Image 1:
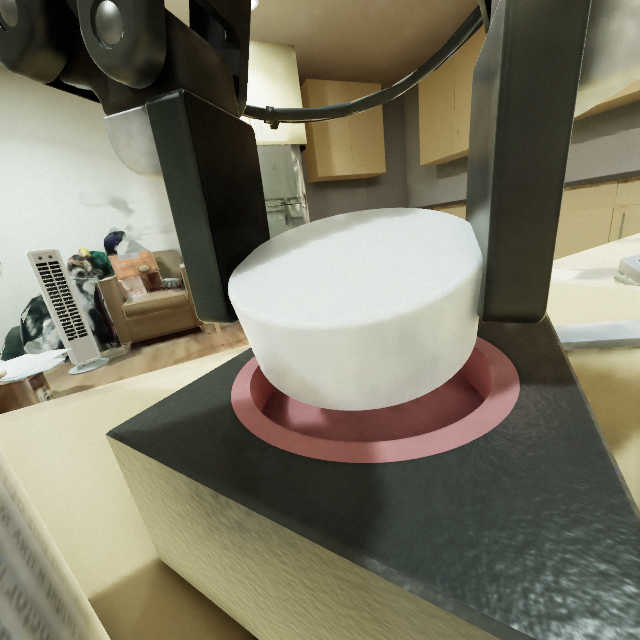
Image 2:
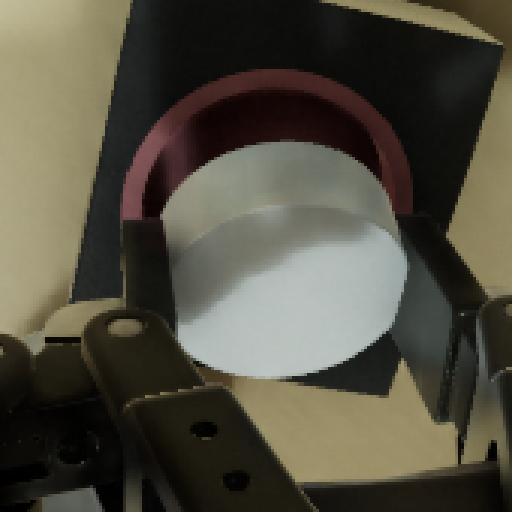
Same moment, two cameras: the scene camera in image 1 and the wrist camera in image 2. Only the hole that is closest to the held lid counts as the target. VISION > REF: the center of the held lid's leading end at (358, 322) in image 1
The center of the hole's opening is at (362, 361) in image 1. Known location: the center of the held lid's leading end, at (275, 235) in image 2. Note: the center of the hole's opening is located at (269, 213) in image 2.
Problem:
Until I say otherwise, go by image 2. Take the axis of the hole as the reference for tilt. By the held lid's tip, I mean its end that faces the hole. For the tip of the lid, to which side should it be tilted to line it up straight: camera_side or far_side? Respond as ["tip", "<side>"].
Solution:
["tip", "far_side"]
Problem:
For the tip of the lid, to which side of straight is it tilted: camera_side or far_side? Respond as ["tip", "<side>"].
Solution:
["tip", "camera_side"]
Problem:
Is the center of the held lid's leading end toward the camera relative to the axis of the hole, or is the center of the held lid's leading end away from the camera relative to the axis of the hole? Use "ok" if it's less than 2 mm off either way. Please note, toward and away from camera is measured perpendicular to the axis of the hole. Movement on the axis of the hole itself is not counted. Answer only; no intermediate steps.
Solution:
ok
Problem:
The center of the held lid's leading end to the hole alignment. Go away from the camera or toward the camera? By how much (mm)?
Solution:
Toward, 0.5 mm
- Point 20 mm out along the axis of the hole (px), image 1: (354, 272)
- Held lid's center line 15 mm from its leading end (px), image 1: (347, 257)
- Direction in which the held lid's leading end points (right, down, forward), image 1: [0.21, 0.79, 0.57]
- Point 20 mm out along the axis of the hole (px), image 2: (283, 257)
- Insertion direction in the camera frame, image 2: [0.03, -0.33, 0.94]
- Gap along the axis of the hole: 9.3 mm
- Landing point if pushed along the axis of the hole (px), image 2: (269, 215)
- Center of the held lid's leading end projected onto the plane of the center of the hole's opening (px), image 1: (362, 362)
